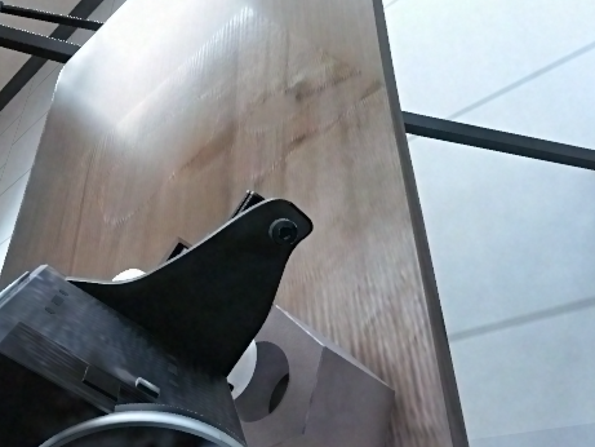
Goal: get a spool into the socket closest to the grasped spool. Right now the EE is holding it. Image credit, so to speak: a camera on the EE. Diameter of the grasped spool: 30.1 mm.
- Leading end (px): [224, 364]
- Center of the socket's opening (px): [254, 380]
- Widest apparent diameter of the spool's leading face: 85 px
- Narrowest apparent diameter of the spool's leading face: 57 px
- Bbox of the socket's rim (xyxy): [222, 341, 289, 422]
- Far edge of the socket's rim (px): [228, 367]
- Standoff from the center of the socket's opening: 15 mm
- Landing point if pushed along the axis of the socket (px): [250, 378]
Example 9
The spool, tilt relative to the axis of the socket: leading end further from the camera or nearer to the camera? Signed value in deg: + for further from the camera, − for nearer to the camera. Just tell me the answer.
0
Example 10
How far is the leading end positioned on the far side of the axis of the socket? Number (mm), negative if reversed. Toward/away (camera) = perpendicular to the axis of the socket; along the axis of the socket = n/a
+2
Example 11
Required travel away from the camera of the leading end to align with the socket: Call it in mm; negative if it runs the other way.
-2
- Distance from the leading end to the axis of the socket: 2 mm
